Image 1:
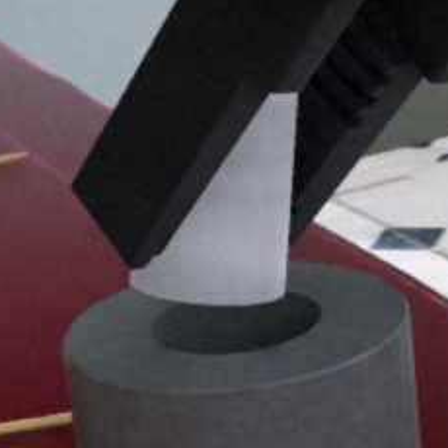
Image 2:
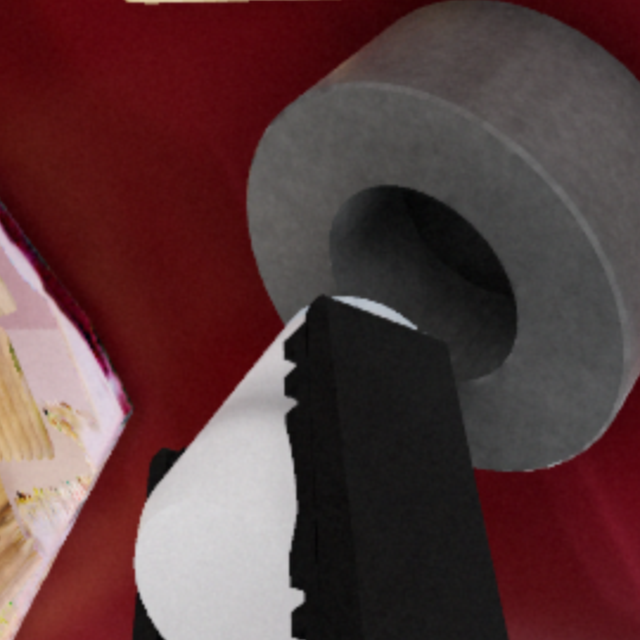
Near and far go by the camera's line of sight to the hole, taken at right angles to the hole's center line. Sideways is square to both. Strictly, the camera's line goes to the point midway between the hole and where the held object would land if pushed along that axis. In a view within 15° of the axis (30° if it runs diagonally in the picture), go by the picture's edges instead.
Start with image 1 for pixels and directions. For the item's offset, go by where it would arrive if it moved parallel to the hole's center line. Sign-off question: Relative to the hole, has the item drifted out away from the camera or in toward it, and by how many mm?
In toward the camera, 9 mm
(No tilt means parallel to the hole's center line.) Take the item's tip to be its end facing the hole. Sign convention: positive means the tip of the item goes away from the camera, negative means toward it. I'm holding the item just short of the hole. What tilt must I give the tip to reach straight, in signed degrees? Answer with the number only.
7
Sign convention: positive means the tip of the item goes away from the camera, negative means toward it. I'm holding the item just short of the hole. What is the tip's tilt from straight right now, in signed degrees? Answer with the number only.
-7
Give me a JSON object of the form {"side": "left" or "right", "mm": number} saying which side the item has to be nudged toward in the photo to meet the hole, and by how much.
{"side": "right", "mm": 4}
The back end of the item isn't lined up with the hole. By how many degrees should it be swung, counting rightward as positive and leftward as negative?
-11°
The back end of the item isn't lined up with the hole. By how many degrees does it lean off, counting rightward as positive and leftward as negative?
+11°
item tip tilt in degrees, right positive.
-11
